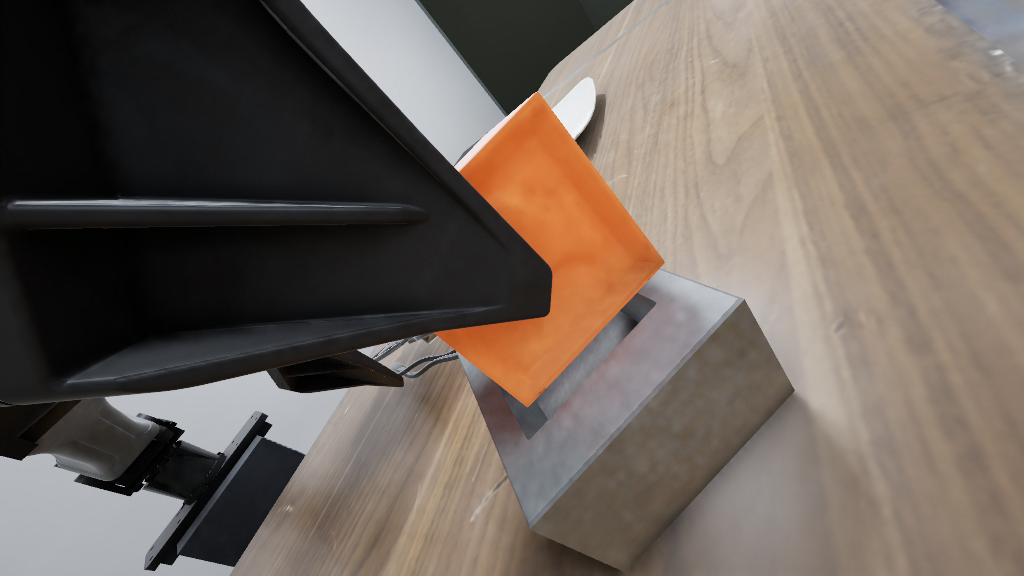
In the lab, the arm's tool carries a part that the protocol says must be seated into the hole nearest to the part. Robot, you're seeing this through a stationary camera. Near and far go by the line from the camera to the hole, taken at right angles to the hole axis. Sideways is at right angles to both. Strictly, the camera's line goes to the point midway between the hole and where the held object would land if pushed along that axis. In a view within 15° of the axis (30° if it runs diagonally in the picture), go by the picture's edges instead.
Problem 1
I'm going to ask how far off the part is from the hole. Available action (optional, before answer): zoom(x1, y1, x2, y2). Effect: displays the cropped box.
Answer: zoom(430, 116, 890, 576)
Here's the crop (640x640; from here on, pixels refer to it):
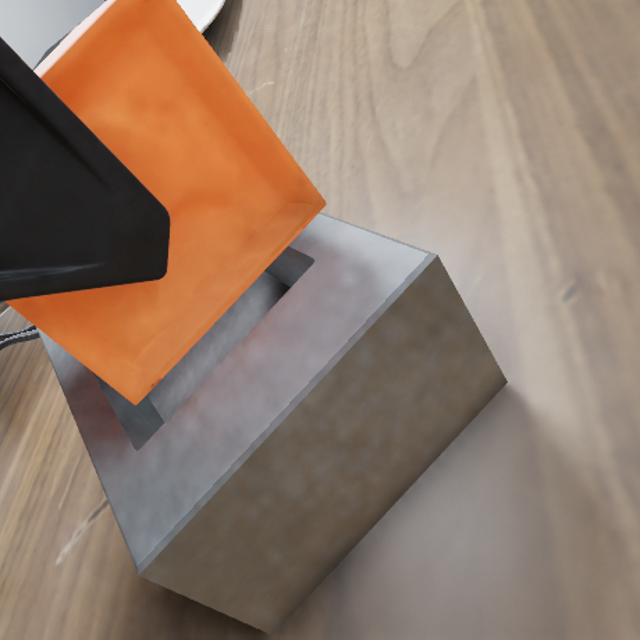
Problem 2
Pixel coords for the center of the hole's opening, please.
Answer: [168, 299]
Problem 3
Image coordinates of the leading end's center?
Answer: [177, 264]
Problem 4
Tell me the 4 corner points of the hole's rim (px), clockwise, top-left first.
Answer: [189, 197], [316, 260], [136, 452], [68, 326]
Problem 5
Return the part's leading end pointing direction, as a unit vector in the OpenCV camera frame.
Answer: [0.67, 0.65, 0.37]
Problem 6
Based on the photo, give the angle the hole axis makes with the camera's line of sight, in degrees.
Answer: 53
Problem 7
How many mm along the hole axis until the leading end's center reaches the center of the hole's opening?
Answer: 8.6 mm
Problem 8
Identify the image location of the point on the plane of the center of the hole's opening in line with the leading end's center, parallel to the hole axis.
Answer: [196, 284]
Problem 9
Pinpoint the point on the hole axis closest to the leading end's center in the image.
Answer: [148, 281]
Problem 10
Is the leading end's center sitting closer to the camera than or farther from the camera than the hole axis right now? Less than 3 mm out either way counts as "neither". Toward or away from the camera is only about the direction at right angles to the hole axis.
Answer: Closer
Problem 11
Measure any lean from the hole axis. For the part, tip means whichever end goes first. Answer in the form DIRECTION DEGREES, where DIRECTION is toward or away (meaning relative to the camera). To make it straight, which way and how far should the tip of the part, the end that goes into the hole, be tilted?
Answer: away 6
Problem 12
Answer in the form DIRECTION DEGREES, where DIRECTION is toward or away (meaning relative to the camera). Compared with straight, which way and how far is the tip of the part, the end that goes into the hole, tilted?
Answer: toward 6
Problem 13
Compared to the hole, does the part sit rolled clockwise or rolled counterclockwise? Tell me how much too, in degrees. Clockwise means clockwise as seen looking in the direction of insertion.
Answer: 0°
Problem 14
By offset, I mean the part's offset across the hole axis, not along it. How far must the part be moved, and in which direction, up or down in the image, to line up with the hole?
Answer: 8.0 mm down
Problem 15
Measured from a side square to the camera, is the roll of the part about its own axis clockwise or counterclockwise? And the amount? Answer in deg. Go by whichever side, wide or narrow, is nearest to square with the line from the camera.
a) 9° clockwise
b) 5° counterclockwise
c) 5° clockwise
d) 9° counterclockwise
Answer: b
